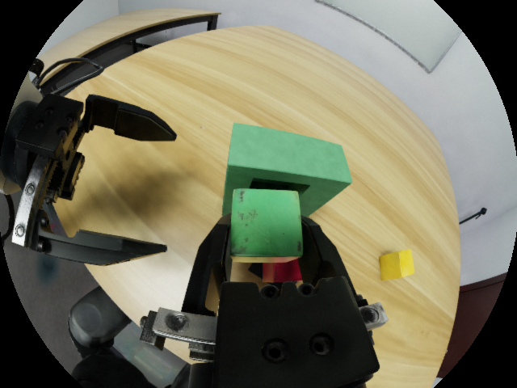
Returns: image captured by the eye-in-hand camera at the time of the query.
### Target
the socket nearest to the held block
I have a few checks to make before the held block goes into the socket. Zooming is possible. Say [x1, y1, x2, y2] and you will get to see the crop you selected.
[160, 80, 360, 280]
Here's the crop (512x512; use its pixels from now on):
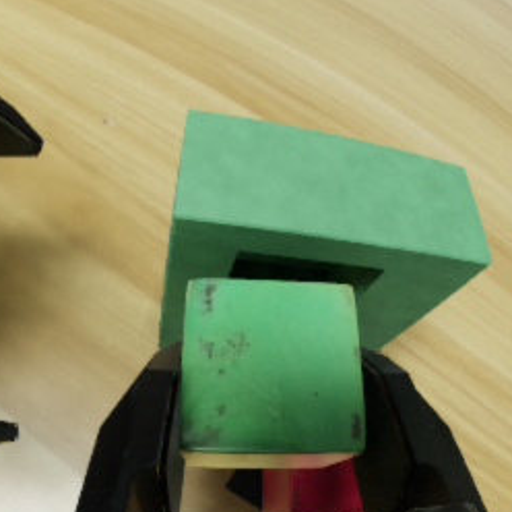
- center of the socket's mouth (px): [293, 294]
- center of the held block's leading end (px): [263, 313]
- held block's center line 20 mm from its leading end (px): [263, 386]
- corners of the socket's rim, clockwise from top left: [238, 250], [386, 269], [331, 326], [213, 315]
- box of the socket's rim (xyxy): [213, 250, 386, 326]
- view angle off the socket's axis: 64°
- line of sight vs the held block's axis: 66°
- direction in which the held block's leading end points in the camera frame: [0.00, -0.90, 0.44]
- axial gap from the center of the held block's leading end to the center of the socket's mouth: 14.2 mm
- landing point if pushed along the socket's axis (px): [262, 267]
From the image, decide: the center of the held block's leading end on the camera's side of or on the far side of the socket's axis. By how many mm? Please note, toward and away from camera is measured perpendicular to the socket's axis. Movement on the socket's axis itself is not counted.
17.9 mm to the camera's side
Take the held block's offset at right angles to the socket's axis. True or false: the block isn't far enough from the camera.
True
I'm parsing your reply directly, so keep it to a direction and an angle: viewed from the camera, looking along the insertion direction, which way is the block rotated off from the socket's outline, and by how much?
counterclockwise 8°
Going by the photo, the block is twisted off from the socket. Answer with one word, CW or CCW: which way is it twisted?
CCW
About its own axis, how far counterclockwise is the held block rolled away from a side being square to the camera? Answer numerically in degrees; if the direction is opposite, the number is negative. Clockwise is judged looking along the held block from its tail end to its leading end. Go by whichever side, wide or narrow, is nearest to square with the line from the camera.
-7
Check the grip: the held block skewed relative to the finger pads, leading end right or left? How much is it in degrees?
0°
